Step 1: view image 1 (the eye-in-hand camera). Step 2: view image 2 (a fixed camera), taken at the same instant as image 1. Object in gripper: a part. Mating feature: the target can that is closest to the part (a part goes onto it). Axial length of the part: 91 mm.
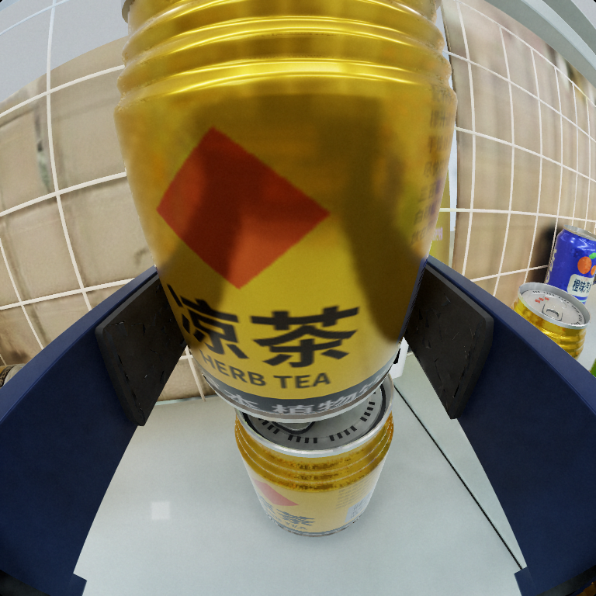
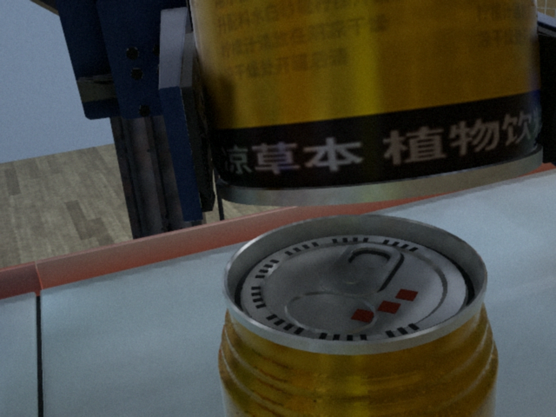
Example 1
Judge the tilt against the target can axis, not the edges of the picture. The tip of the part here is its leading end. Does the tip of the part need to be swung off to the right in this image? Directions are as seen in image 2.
No.
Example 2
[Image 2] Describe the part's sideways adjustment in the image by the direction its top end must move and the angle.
Right, 4°
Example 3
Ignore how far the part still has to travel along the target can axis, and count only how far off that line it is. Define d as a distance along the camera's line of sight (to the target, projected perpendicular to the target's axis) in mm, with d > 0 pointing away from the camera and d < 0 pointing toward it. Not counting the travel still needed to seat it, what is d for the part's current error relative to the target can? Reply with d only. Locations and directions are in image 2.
-1
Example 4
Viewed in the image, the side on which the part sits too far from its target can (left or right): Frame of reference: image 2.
Right
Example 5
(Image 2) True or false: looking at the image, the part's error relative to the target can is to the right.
True
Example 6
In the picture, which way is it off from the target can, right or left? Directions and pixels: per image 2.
right
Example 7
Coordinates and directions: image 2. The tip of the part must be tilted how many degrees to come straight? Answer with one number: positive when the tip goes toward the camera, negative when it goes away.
-12°
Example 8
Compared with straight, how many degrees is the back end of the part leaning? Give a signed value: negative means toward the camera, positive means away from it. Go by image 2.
+12°
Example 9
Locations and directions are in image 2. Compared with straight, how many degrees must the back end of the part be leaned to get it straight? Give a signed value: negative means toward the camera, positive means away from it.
-12°
